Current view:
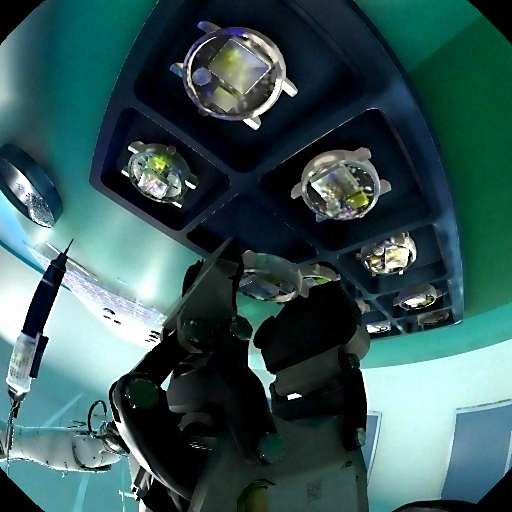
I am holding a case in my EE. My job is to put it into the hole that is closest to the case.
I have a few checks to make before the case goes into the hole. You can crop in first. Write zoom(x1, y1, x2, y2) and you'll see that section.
zoom(60, 70, 360, 370)
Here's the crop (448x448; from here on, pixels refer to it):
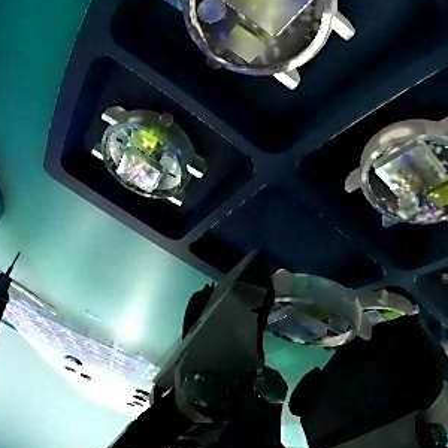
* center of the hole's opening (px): (282, 261)
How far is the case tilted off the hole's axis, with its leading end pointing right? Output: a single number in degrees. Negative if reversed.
0
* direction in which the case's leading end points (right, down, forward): [0.20, -0.82, 0.53]
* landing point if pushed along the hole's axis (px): (318, 254)
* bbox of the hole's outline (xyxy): [185, 178, 391, 311]
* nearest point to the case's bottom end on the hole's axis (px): (271, 305)
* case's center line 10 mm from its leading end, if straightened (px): (304, 326)
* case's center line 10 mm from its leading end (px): (304, 326)
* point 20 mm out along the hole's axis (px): (271, 304)
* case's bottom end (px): (309, 300)
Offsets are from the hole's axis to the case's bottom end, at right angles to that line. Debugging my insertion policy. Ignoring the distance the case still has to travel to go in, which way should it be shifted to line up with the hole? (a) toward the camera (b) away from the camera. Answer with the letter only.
b
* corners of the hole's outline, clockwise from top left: (185, 248), (275, 178), (391, 277), (287, 311)
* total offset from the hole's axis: 16.9 mm
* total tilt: 0 degrees
